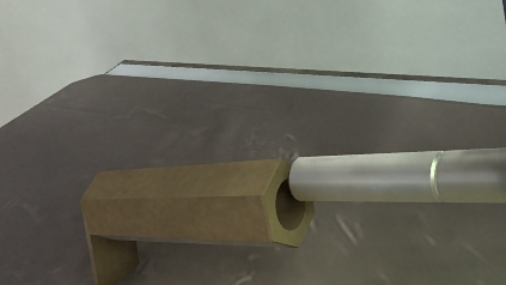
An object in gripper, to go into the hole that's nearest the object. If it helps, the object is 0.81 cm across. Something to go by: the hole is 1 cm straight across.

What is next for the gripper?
Move the object 5 mm down in the image. Then guide it straight in.

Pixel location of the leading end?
(297, 179)

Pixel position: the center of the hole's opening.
(290, 204)

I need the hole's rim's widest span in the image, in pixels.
53

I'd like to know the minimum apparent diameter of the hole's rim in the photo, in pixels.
30

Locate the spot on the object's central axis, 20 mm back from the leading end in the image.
(408, 177)

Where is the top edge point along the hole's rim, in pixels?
(290, 177)

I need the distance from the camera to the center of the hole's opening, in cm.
12.9 cm

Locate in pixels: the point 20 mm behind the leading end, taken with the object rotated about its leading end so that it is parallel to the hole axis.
(408, 174)

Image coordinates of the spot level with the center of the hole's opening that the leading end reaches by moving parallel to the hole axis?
(289, 179)

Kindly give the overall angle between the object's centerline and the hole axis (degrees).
1
